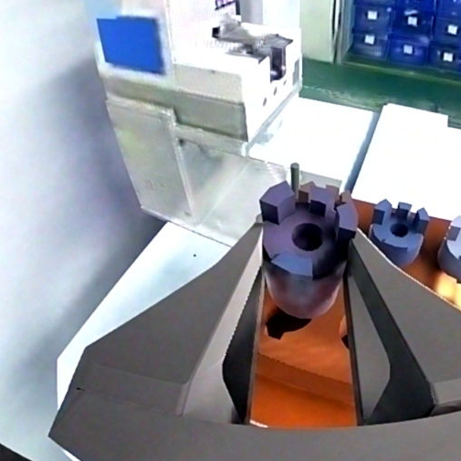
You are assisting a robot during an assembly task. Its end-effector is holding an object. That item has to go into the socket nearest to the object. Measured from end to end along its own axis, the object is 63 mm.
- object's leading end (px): [303, 288]
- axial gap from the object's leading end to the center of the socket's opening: 21 mm
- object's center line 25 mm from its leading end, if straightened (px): [303, 256]
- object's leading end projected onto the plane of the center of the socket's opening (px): [303, 309]

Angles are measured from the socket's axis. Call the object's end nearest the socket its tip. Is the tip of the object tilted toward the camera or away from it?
away

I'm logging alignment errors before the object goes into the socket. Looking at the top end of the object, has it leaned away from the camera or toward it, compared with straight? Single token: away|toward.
toward

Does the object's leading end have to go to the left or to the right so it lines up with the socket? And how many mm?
9 mm left

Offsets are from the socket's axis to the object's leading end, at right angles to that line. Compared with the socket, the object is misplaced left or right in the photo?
Right
